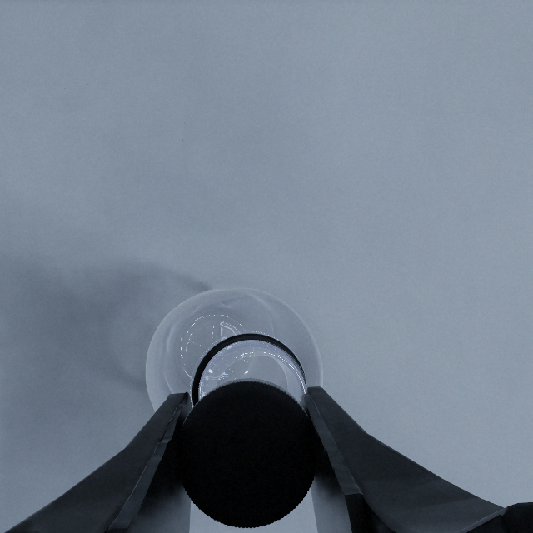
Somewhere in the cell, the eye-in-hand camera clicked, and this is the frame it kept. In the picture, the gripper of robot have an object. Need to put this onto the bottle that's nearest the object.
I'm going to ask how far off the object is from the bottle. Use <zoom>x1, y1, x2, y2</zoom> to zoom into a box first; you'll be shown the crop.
<zoom>100, 253, 380, 533</zoom>
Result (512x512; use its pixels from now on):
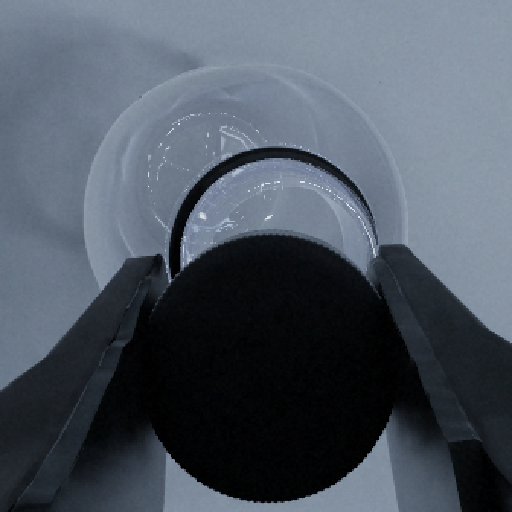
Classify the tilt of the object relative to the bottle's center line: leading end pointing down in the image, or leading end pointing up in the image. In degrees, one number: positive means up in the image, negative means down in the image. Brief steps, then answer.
Leading end at (271, 350)
10 mm back along its center line: (270, 362)
If it were straight, that would be at (281, 371)
The difference has a component of 9.0 px up in the image
At about 8.79 px/mm, that's 9.0 / 8.79 = 1.0 mm
Its rear end leans asin(1.0 / 10) = 6° that way, so its leading end points down in the image
=> -6
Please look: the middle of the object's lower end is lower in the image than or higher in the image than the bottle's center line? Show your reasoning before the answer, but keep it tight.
Leading end at (271, 350), bottle at (288, 269)
Gap along the axis ≈ 6.8 mm
Pushed straight on, it lands at (265, 338)
Its miss has a component of 67.8 px down in the image
Scale that way ≈ 7.69 px/mm
Offset = 67.8 / 7.69 = 8.8 mm
=> Lower
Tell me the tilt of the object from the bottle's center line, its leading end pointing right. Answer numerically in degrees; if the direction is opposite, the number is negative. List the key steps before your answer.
Leading end at (271, 350)
10 mm back along its center line: (270, 362)
If it were straight, that would be at (281, 371)
The difference has a component of 11.4 px left
At about 8.57 px/mm, that's 11.4 / 8.57 = 1.3 mm
Its rear end leans asin(1.3 / 10) = 7° that way, so its leading end points right
=> 7
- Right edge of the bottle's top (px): (381, 267)
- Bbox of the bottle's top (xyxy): [195, 176, 379, 364]
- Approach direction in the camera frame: [-0.15, 0.06, 0.99]
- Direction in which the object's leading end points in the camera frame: [-0.02, 0.17, 0.99]
